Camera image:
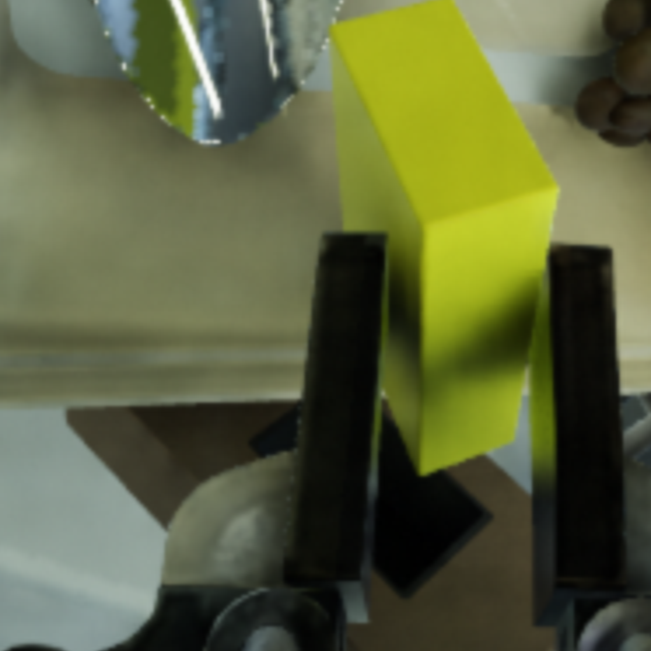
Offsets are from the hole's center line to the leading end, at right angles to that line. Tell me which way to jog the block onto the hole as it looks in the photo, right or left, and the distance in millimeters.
Left, 5 millimeters
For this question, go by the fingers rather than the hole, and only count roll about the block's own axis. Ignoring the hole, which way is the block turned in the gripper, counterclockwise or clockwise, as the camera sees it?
It's turned counterclockwise in the gripper.
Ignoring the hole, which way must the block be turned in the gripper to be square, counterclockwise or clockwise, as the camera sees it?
It must be turned clockwise in the gripper.
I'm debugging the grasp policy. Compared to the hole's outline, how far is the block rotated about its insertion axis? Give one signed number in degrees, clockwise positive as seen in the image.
24.1°
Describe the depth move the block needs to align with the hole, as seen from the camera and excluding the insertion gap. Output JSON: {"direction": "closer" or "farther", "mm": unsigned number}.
{"direction": "closer", "mm": 3}
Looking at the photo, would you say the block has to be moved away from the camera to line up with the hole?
No
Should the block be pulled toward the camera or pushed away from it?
pulled
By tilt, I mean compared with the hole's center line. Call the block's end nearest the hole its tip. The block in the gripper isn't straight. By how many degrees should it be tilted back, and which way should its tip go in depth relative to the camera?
7.0°, tip toward the camera
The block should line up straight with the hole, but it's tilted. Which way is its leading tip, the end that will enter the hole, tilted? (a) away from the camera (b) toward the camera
a
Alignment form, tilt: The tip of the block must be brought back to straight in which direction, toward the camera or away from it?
The tip must be brought back 7.0° toward the camera.
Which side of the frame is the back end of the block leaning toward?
Left
